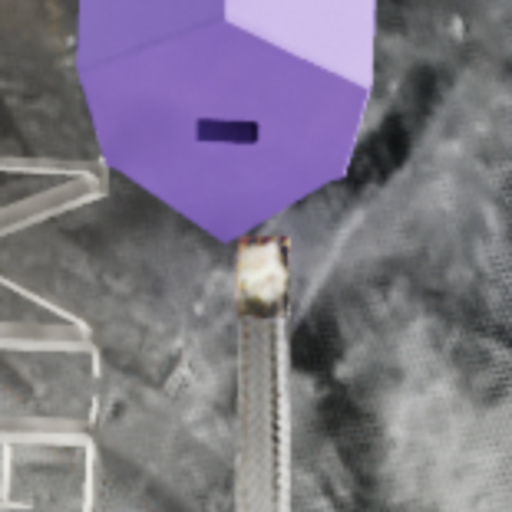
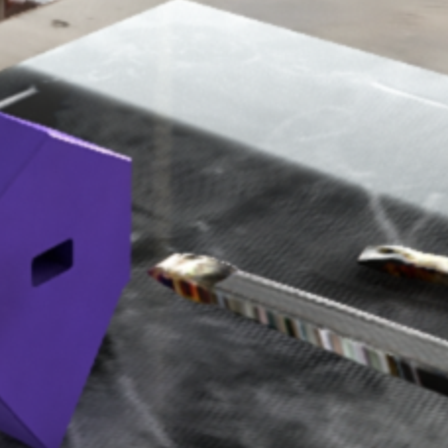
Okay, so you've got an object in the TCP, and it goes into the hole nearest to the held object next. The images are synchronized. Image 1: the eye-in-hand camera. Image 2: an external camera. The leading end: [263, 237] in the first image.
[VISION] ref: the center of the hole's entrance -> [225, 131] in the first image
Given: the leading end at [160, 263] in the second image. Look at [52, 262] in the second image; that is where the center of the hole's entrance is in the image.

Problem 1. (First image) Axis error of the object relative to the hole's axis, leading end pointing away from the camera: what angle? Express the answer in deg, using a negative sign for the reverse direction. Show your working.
If it were straight, the object would be seen about 65° from end-on
It's seen about 64° from end-on
Its tail end leans 65 - 64 = 1° nearer to the camera, so its leading end points further from the camera
Answer: 1
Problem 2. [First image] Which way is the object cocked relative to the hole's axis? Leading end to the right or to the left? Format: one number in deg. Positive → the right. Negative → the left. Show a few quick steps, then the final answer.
Leading end at [263, 237]
30 mm back along its center line: [263, 465]
If it were straight, that would be at [256, 465]
The difference has a component of 7.1 px to the right
At about 7.74 px/mm, that's 7.1 / 7.74 = 0.9 mm
Its tail end leans asin(0.9 / 30) = 2° that way, so its leading end points to the left
Answer: -2
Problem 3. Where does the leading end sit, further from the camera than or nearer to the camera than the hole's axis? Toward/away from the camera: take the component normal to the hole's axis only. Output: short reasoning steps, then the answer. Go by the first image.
The first image: leading end at [263, 237], hole at [225, 131]
The second image: leading end at [160, 263], hole at [52, 262]
Let g be the gap along the axis, d the offset away from the first image's camera, and s the offset to the right in the first image
s ≈ 5.5 mm
In the first image it looks 11.6 mm out along the axis: 0.86 g + 0.51 d - 0.01 s = 11.6
In the second image it looks -6.0 mm across the axis (down is positive): 0.79 d - 0.61 s = -6.0
Solving: g = 15.5 mm, d = -3.3 mm
Answer: Nearer
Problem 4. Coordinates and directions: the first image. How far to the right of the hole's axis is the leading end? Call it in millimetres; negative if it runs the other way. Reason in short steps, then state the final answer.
Leading end at [263, 237], hole at [225, 131]
Gap along the axis ≈ 15.6 mm
Pushed straight in, it lands at [267, 118]
Its miss has a component of 41.9 px to the right
Scale that way ≈ 7.55 px/mm
Offset = 41.9 / 7.55 = 5.5 mm
Answer: 5.5
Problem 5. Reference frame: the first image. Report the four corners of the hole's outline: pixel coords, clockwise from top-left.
[191, 118], [259, 121], [257, 144], [193, 140]
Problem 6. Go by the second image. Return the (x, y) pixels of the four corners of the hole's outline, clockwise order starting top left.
[31, 258], [73, 236], [73, 267], [31, 289]
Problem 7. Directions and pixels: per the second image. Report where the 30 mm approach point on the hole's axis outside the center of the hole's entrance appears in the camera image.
[216, 334]
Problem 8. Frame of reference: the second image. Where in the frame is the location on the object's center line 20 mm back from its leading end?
[279, 307]
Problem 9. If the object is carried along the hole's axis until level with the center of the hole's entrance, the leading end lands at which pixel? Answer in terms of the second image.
[78, 229]
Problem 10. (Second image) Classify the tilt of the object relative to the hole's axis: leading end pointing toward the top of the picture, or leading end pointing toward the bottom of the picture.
Down
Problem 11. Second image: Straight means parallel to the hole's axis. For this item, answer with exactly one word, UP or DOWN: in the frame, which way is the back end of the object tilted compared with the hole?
UP
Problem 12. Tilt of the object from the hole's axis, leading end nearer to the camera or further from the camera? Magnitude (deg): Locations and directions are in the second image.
1° nearer
